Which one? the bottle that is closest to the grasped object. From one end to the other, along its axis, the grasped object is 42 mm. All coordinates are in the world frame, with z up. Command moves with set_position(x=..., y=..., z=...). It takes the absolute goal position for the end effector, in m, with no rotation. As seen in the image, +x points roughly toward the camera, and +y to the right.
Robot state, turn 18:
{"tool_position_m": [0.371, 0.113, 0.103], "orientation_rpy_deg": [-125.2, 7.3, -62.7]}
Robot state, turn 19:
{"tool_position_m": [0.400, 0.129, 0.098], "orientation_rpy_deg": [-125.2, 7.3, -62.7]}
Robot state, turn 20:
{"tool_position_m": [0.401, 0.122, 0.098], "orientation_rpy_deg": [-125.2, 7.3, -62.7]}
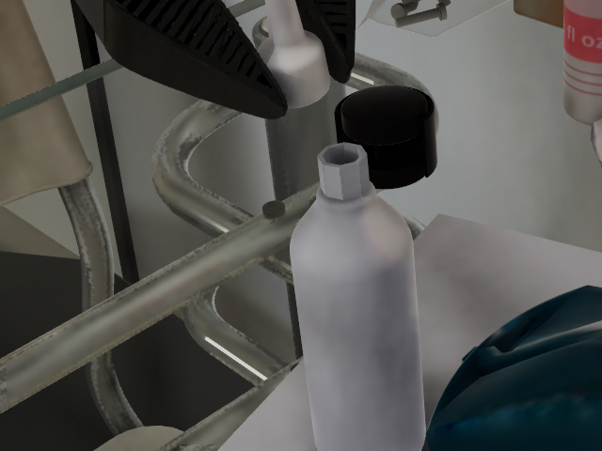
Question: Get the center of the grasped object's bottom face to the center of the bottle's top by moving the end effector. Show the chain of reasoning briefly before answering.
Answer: Now at [0.401, 0.122, 0.098]
Move by [-0.002, 0.011, -0.025]
x: 0.401 - 0.002 = 0.399
y: 0.122 + 0.011 = 0.133
z: 0.098 - 0.025 = 0.073
So: set_position(x=0.399, y=0.133, z=0.073)
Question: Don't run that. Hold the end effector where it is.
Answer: set_position(x=0.401, y=0.122, z=0.098)
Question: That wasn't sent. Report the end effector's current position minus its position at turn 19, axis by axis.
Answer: [0.001, -0.007, 0.000]
